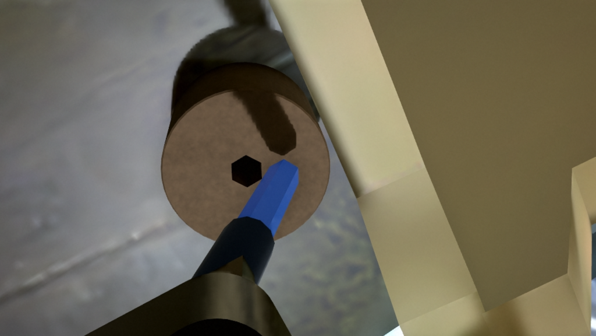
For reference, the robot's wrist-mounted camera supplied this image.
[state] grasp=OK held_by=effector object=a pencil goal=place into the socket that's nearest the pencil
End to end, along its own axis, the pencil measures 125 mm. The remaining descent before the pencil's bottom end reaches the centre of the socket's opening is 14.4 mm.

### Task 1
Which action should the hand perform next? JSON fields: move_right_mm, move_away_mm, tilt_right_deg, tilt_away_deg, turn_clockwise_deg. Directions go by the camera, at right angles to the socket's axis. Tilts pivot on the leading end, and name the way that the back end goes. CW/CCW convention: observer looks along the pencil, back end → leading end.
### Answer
{"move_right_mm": -10.7, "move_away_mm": 3.0, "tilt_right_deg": 14, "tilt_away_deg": 4, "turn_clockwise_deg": 0}
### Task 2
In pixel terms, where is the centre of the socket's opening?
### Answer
(246, 171)
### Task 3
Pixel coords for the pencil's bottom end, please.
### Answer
(284, 174)
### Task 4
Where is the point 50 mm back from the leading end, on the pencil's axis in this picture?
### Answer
(242, 251)
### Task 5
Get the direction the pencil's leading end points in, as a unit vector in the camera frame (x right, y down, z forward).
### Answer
[0.16, -0.32, 0.94]
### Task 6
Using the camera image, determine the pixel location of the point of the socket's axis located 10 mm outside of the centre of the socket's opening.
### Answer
(247, 183)
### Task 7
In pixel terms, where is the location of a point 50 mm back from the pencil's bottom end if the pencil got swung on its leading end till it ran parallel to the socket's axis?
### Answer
(302, 261)
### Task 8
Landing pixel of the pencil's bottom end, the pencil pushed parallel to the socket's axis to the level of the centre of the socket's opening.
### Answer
(280, 157)
